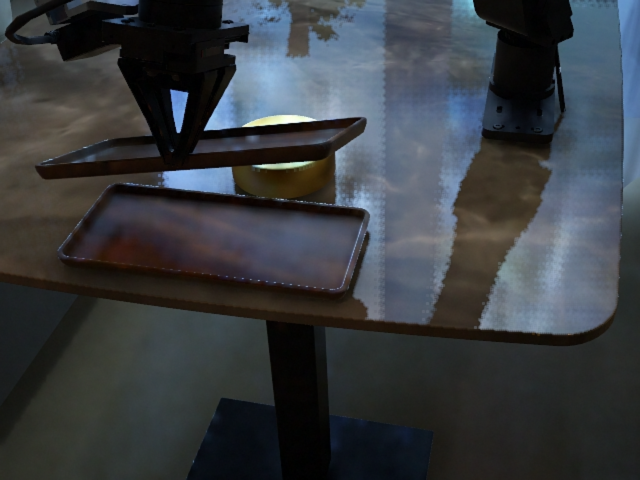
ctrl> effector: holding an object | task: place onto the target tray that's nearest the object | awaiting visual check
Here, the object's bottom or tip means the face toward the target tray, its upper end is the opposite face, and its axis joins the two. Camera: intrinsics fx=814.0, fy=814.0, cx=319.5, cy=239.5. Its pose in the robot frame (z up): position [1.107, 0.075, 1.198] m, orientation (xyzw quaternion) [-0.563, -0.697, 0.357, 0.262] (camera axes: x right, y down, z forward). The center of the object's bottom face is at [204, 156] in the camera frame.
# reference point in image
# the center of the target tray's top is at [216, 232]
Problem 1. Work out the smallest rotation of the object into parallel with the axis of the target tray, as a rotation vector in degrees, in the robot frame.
[-10, 19, 0]
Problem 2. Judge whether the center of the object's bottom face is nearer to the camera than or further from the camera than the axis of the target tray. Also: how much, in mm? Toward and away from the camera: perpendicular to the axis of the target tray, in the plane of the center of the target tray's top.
5.4 mm further
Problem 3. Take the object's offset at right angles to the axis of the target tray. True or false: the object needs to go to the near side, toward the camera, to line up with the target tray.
True
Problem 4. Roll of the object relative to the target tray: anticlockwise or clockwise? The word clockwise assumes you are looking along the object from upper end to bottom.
clockwise
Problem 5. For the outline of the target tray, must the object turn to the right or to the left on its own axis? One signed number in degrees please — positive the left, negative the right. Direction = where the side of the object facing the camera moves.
-3
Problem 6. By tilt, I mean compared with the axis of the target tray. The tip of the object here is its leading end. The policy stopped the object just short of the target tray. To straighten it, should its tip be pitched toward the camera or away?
Its tip should be pitched away from the camera.
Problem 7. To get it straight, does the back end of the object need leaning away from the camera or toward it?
Toward the camera
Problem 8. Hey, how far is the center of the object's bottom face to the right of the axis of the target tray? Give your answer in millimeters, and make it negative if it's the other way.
-1.0
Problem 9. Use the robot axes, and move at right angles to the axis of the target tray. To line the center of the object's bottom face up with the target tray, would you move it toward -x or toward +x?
+x
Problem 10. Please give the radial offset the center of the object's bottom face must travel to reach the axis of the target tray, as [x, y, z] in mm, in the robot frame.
[4.5, 3.1, 0.0]
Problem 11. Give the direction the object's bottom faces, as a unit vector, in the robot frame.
[0.33, 0.18, -0.93]
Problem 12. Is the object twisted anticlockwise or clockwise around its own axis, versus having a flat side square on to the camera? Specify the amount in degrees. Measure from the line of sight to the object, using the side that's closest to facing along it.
28 degrees clockwise
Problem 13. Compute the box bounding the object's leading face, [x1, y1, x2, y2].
[37, 132, 366, 181]
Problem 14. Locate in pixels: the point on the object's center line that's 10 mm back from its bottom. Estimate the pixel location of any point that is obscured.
[202, 144]
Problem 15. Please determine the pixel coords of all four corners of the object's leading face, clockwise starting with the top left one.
[37, 181], [112, 152], [366, 132], [325, 161]
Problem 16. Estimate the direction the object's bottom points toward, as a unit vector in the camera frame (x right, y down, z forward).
[0.13, 0.95, 0.27]
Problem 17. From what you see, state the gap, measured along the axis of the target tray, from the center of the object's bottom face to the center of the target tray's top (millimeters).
72.3
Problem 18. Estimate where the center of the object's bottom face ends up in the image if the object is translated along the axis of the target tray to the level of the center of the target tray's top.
[214, 228]
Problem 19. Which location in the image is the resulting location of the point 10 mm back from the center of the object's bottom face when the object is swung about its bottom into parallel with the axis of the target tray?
[202, 145]
